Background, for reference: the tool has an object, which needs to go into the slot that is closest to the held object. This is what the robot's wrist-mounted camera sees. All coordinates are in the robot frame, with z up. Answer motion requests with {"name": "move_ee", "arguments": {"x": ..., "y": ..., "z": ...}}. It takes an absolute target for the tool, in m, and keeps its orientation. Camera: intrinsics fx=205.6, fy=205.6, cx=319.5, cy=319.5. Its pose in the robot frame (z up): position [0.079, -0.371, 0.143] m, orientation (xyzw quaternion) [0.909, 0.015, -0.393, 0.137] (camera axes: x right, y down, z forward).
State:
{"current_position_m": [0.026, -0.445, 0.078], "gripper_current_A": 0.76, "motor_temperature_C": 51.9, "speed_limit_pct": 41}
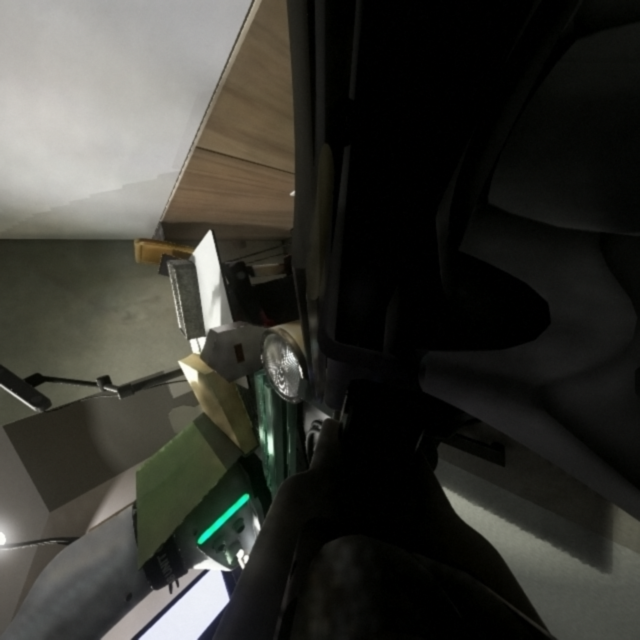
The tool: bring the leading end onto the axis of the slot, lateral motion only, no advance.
{"name": "move_ee", "arguments": {"x": 0.026, "y": -0.450, "z": 0.076}}
